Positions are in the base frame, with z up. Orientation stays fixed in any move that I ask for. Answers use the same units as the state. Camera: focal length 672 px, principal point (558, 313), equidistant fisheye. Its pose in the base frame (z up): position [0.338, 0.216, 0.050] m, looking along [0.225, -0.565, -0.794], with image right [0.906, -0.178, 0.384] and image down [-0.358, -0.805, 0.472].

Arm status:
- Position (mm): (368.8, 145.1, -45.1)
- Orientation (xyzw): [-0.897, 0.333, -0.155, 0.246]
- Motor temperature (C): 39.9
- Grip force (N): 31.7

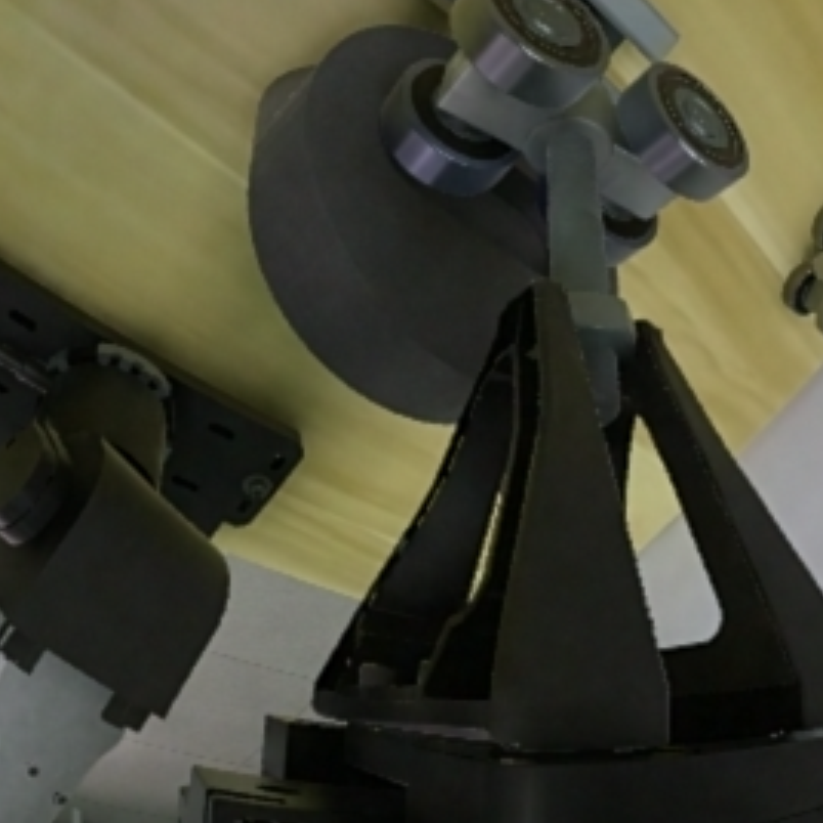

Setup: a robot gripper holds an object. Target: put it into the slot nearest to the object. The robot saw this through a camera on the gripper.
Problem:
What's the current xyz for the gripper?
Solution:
(368.8, 145.1, -45.1)
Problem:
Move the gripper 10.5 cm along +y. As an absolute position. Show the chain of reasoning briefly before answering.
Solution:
Now at (368.8, 145.1, -45.1)
Move by (0.0, 105.0, 0.0)
x: 368.8 + 0.0 = 368.8
y: 145.1 + 105.0 = 250.1
z: -45.1 + 0.0 = -45.1
=> (368.8, 250.1, -45.1)
